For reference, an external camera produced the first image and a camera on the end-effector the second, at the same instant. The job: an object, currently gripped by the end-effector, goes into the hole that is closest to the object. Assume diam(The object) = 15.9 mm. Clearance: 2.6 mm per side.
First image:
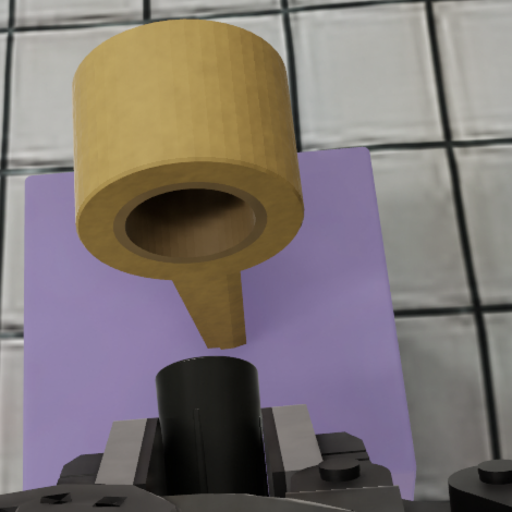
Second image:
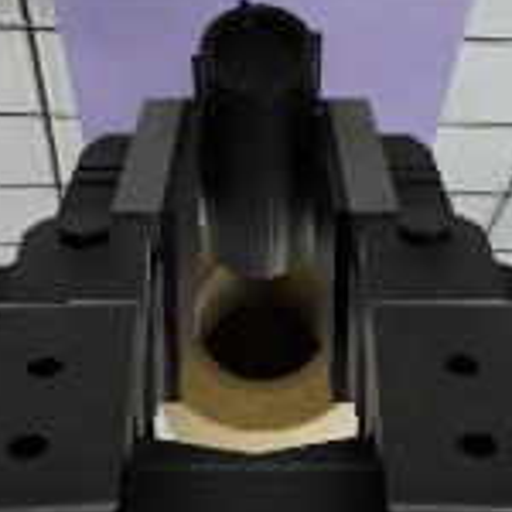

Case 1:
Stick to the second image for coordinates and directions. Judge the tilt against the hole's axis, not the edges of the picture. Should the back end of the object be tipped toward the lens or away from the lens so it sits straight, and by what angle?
Toward the lens, 5.0°
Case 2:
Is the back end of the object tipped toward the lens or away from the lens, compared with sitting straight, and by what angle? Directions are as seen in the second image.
Away from the lens, 5.0°
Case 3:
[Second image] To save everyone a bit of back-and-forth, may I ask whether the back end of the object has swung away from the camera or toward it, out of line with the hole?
Away
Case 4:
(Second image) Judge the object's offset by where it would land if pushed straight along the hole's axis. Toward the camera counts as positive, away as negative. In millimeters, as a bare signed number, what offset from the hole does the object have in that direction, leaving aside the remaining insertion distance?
-2.9
